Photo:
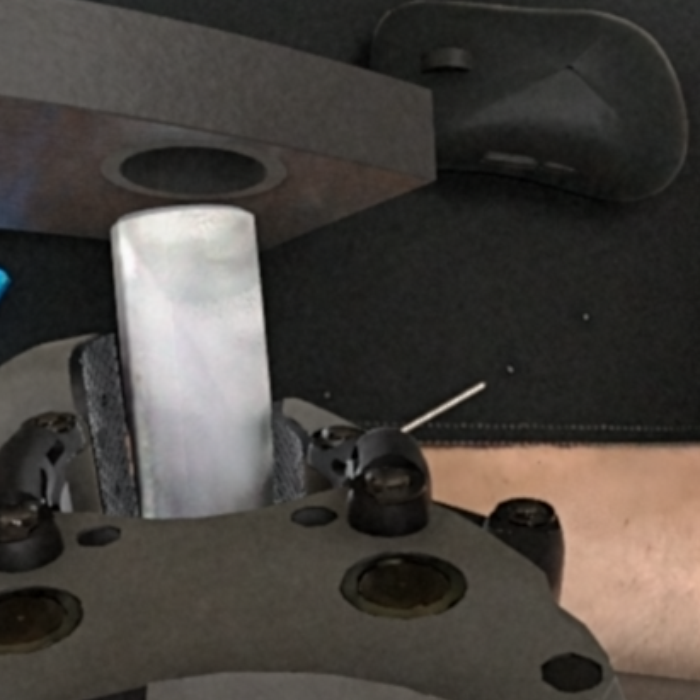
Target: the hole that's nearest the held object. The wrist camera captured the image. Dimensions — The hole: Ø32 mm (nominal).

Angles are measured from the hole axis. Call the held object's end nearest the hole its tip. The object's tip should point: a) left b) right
b

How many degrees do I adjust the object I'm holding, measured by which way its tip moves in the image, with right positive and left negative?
7°

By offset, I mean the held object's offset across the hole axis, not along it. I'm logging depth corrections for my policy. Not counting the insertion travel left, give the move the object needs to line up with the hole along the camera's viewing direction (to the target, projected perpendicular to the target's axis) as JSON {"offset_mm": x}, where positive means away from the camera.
{"offset_mm": -1.8}

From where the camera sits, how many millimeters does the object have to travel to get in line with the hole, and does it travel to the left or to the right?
2.3 mm, to the right

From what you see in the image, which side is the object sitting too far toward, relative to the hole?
The left

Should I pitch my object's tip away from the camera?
Yes.

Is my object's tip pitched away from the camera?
No.
